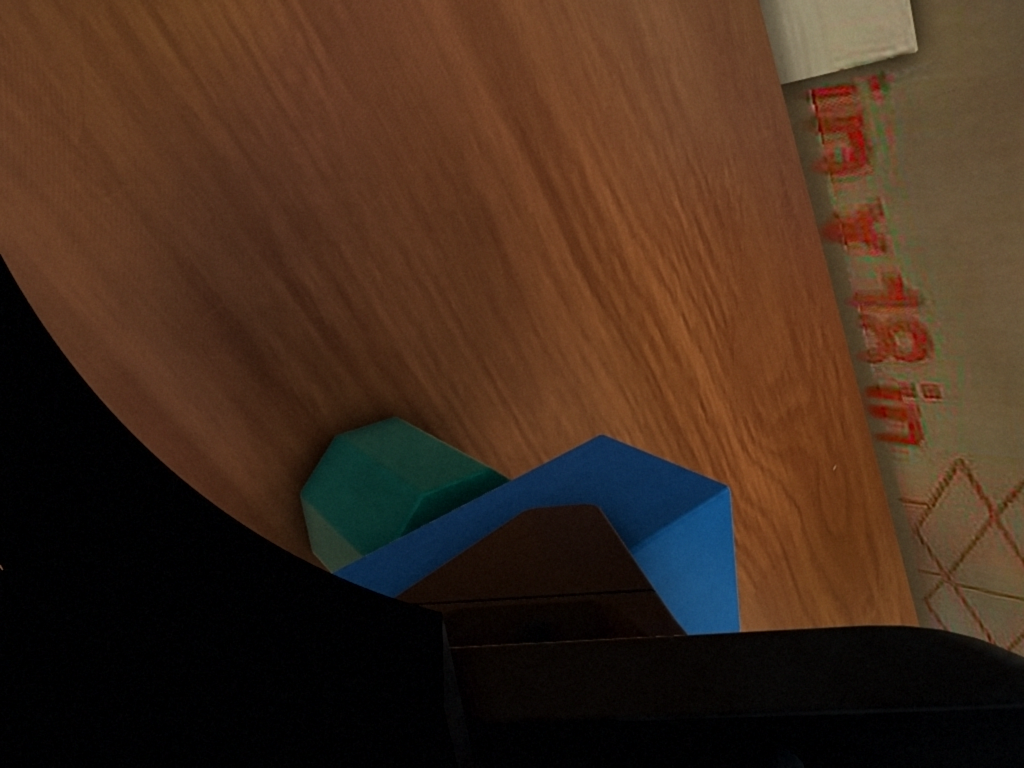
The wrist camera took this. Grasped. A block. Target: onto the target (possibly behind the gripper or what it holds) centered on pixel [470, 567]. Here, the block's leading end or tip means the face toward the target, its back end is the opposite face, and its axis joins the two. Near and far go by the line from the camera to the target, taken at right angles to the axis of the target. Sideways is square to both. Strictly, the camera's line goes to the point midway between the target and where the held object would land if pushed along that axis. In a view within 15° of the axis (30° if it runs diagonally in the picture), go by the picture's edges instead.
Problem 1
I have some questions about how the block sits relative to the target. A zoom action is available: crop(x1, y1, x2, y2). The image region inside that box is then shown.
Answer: crop(220, 288, 700, 768)
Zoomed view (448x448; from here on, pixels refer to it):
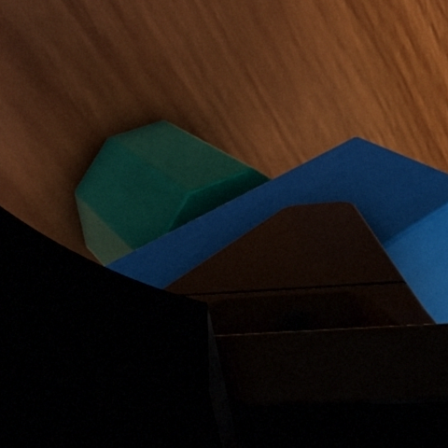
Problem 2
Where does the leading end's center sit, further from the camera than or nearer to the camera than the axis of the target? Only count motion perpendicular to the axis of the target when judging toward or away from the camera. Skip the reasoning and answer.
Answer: Nearer
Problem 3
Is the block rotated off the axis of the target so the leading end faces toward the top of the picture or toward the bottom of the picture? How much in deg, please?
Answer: 0°
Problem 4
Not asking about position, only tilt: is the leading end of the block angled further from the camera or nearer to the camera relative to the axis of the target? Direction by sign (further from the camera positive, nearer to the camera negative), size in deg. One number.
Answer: -1
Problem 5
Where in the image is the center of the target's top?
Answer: (233, 260)
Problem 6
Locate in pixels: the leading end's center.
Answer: (243, 266)
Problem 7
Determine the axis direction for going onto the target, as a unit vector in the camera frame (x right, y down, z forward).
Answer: [-0.56, -0.20, 0.80]
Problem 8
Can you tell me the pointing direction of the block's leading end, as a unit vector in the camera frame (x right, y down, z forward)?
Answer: [-0.57, -0.22, 0.79]
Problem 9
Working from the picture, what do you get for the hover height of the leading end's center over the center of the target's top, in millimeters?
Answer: 11.5
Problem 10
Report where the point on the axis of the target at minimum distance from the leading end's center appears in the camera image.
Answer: (266, 285)
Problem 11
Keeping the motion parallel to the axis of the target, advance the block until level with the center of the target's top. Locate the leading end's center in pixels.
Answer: (211, 242)
